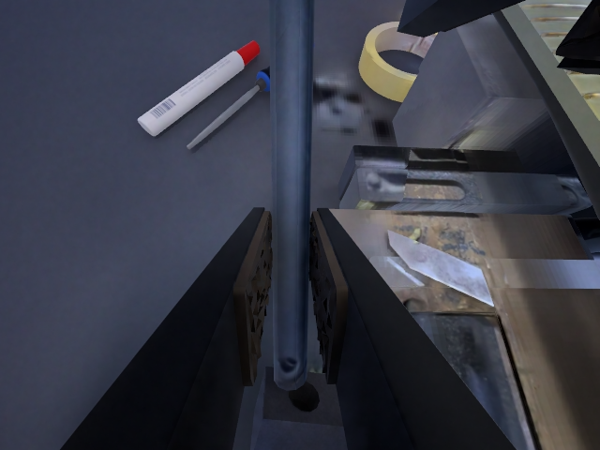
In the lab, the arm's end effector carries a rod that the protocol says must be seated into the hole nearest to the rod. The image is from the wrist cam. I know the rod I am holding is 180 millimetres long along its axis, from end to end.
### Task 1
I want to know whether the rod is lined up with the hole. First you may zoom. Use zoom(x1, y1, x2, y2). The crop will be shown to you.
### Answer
zoom(170, 220, 400, 450)
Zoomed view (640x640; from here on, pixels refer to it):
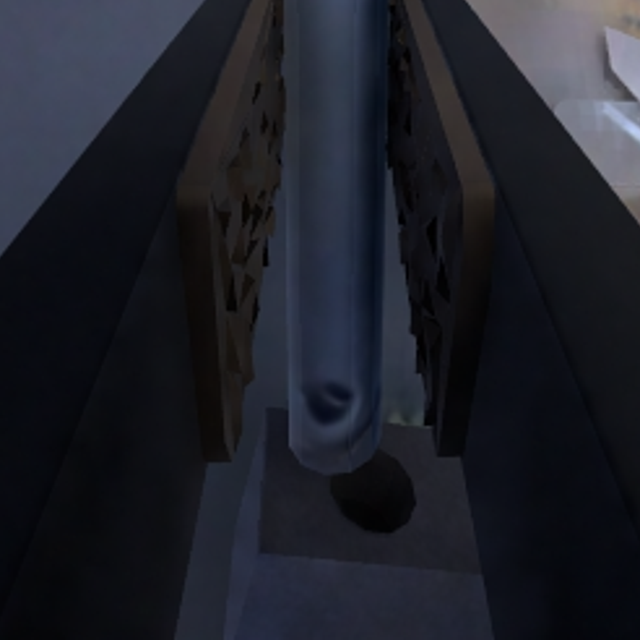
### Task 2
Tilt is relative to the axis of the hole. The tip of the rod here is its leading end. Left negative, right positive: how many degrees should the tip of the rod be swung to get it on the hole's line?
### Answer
-13°
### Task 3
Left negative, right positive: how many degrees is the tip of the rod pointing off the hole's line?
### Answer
13°
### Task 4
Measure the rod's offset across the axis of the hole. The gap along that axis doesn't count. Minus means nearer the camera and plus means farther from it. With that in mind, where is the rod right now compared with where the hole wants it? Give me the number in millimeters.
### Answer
-6.9 mm
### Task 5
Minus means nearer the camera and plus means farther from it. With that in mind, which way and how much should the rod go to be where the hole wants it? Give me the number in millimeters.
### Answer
+6.9 mm
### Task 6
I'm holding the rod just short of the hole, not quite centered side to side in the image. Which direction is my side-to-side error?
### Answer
Leftward.
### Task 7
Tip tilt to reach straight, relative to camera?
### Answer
5° toward the camera.
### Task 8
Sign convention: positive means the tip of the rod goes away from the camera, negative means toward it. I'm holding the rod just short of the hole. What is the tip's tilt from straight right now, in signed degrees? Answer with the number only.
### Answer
5
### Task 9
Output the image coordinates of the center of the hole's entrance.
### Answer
(372, 486)
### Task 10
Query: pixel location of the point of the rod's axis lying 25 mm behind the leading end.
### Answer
(335, 282)
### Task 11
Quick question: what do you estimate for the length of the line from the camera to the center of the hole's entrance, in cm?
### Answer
12.3 cm
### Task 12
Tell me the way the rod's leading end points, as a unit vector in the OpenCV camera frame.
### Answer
[-0.01, 0.98, 0.18]
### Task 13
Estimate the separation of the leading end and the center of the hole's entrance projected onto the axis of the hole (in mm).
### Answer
13.0
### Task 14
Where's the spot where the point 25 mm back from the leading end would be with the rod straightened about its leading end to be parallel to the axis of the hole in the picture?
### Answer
(376, 284)
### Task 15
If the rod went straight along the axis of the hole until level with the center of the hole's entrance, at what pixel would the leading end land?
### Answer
(314, 502)
